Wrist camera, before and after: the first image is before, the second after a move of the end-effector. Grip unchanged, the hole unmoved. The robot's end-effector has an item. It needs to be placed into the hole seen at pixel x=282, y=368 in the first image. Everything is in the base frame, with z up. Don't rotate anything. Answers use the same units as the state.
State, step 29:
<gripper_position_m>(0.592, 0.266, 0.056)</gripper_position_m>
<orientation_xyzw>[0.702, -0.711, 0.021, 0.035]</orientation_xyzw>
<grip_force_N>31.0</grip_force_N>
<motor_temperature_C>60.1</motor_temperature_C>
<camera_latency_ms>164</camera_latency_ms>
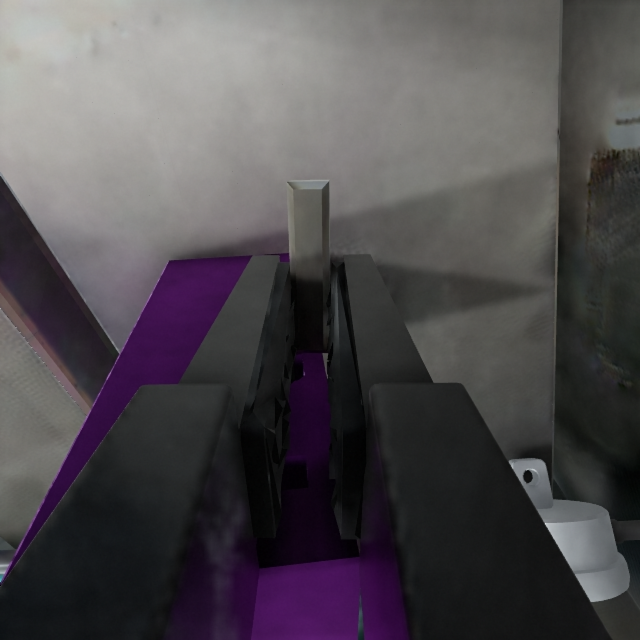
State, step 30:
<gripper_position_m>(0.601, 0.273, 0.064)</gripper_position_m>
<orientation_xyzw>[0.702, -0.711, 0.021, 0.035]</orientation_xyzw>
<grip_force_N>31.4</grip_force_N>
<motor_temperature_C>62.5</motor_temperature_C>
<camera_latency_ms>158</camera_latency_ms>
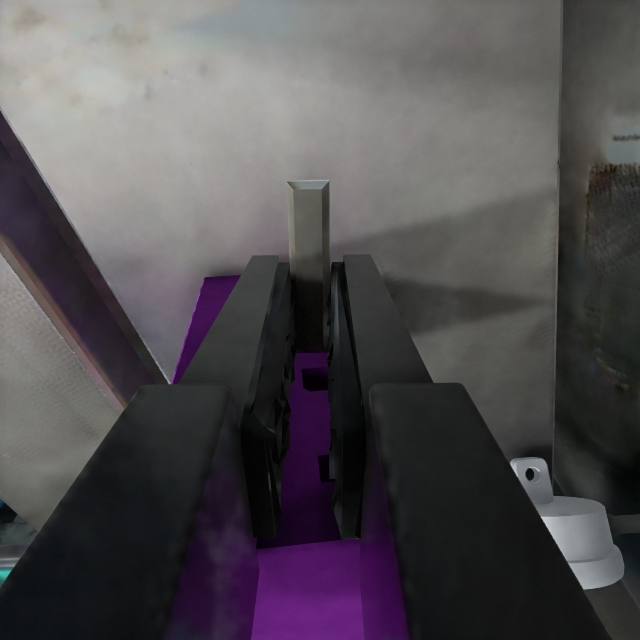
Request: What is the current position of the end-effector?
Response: (0.601, 0.273, 0.064)
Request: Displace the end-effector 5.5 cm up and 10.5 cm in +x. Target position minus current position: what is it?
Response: (0.105, 0.000, 0.055)
